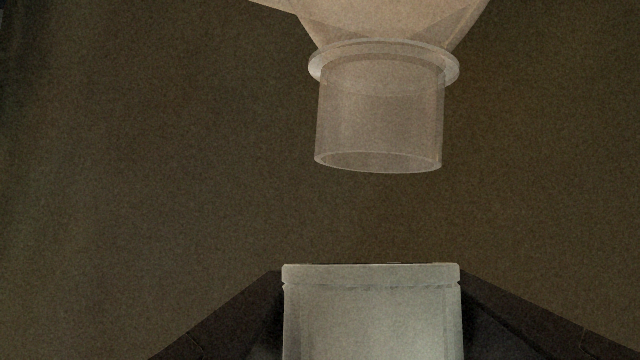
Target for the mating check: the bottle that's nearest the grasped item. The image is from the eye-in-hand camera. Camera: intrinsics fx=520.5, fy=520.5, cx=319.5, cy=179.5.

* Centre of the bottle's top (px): (376, 163)
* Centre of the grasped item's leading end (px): (369, 263)
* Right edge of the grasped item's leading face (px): (457, 262)
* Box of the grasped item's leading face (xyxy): [281, 262, 459, 264]
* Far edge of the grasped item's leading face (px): (369, 262)
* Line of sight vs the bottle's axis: 80°
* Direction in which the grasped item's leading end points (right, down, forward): [-0.01, -0.99, 0.15]

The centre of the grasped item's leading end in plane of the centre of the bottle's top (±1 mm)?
No
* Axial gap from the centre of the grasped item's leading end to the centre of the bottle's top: 19.4 mm
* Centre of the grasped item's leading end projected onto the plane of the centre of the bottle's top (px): (375, 160)

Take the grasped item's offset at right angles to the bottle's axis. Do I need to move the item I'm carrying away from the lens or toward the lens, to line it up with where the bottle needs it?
I need to move it away from the lens.

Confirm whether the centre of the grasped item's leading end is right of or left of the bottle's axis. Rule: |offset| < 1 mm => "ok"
ok

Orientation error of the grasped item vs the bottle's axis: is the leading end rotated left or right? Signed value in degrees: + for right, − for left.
-5

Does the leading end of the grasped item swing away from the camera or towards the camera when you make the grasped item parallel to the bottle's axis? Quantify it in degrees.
0°
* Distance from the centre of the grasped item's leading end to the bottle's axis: 2.9 mm
